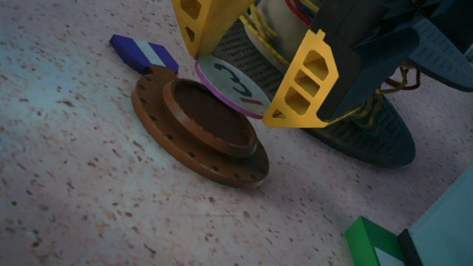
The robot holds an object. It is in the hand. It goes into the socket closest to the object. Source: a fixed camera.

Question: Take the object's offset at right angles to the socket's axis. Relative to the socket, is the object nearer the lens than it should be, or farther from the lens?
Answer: Farther
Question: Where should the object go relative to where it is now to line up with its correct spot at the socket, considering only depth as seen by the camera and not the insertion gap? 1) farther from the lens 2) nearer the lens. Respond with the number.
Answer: 2
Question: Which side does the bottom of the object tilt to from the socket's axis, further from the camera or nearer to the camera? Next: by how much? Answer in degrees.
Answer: 1° nearer
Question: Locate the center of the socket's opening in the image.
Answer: (214, 112)
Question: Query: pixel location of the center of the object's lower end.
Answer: (231, 89)
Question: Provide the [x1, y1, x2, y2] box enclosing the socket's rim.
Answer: [174, 81, 253, 145]
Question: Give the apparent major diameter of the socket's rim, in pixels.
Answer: 95
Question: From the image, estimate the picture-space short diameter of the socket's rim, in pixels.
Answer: 36
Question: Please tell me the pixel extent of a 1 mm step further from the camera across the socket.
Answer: 0.8
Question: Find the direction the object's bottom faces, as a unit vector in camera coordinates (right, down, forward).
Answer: [-0.57, 0.73, 0.36]
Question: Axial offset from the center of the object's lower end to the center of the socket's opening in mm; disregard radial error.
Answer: 12.5 mm
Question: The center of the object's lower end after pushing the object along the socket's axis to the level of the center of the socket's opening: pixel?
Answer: (215, 110)
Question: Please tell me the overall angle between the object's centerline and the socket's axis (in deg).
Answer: 1
